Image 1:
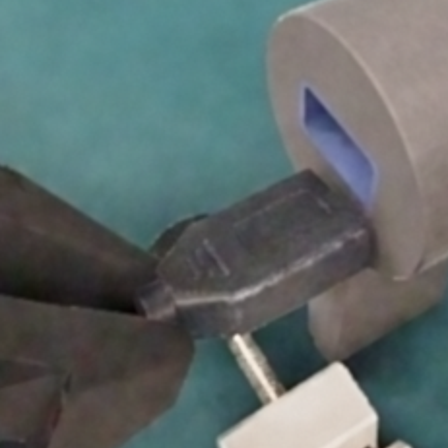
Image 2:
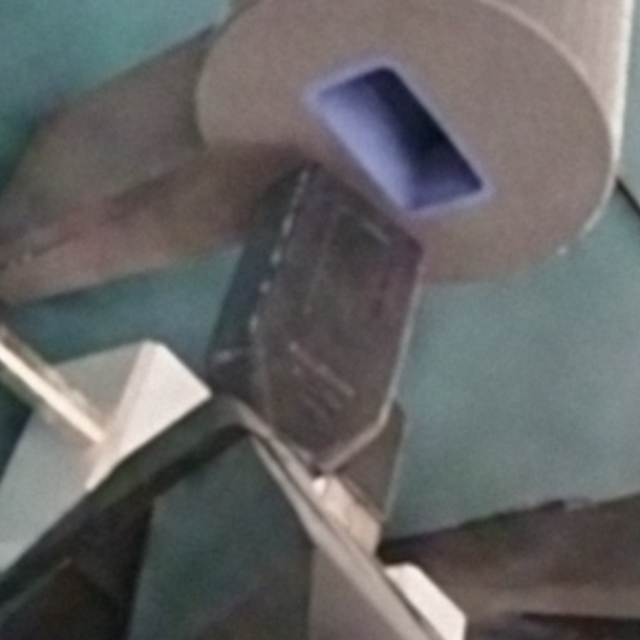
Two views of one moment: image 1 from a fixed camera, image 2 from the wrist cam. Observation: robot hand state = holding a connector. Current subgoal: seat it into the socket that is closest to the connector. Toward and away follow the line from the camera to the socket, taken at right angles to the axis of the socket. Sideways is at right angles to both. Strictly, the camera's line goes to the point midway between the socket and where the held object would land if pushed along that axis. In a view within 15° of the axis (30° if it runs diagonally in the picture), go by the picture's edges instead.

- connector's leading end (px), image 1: x=340, y=214
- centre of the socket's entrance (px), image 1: x=336, y=144
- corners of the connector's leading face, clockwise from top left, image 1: x=309, y=162, x=370, y=225, x=374, y=270, x=314, y=204
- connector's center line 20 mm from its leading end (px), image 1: x=231, y=271
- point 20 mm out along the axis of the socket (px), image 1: x=226, y=197
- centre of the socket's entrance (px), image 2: x=398, y=142
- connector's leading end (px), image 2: x=346, y=217
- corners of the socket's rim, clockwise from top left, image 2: x=305, y=95, x=390, y=62, x=490, y=188, x=406, y=215
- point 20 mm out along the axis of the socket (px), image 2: x=360, y=292
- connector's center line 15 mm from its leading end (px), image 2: x=311, y=328
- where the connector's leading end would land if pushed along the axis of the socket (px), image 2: x=350, y=202
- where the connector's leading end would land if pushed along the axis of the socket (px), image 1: x=351, y=208
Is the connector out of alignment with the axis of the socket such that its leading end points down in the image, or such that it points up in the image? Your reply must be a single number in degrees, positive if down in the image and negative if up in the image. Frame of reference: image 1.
0
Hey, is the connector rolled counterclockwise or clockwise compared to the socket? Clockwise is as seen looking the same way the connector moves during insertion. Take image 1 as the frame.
counterclockwise
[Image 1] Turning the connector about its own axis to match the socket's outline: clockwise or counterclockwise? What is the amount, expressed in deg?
13 deg clockwise
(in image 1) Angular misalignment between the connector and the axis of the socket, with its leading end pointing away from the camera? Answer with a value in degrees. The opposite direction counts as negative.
-1
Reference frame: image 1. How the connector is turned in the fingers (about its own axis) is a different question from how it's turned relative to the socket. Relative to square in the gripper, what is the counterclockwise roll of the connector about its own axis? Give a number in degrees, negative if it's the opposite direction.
7
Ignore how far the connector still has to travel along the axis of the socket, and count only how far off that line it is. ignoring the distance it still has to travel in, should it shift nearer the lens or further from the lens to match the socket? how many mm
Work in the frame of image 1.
nearer the lens, 5.9 mm
